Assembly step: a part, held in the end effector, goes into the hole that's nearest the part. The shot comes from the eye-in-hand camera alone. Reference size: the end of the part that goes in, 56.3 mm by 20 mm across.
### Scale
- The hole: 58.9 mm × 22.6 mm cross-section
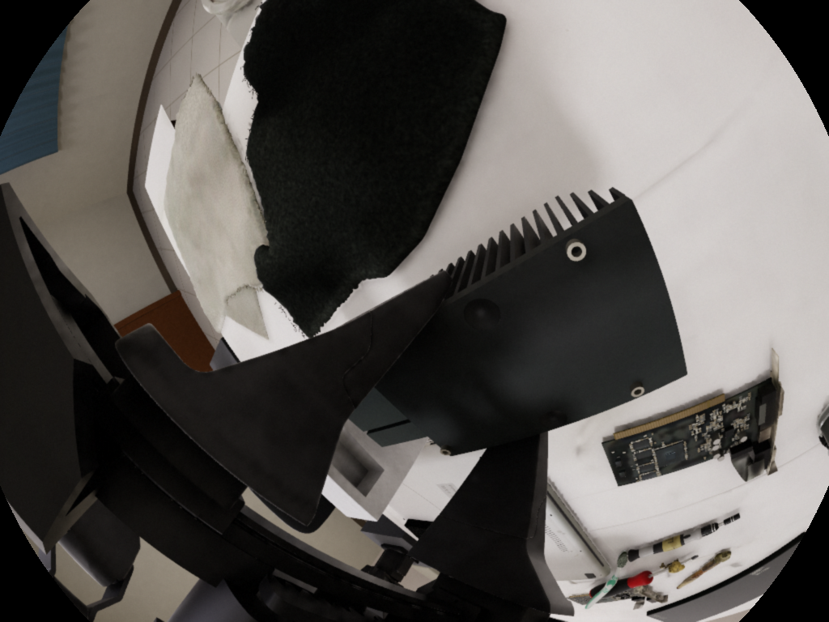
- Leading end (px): (351, 399)
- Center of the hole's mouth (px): (343, 450)
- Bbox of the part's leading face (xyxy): [300, 348, 394, 447]
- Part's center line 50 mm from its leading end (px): (425, 368)
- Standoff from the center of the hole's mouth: 28.8 mm
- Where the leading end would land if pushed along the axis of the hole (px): (325, 409)
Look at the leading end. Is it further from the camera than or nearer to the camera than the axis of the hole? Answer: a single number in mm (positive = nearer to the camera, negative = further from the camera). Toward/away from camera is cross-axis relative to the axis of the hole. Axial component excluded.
4.1
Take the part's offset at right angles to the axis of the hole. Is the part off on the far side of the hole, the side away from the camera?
No
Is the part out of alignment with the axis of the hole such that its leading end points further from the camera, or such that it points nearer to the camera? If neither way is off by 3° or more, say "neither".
Nearer
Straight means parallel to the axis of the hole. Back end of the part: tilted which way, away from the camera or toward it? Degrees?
Away from the camera, 4.7°
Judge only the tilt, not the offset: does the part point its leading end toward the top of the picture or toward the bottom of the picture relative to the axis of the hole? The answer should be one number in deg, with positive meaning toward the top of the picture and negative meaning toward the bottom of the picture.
-1.2
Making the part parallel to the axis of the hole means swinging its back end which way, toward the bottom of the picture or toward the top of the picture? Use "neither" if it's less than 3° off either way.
neither
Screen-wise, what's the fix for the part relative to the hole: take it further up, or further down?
Take it further down on the screen.
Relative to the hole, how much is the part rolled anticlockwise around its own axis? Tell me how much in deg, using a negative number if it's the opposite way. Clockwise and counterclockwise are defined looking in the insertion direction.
9.9
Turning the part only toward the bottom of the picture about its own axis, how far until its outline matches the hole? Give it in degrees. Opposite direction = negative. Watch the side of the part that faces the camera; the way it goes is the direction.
-9.9
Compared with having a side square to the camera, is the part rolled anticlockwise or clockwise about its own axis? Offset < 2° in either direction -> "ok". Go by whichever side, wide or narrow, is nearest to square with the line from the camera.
Anticlockwise
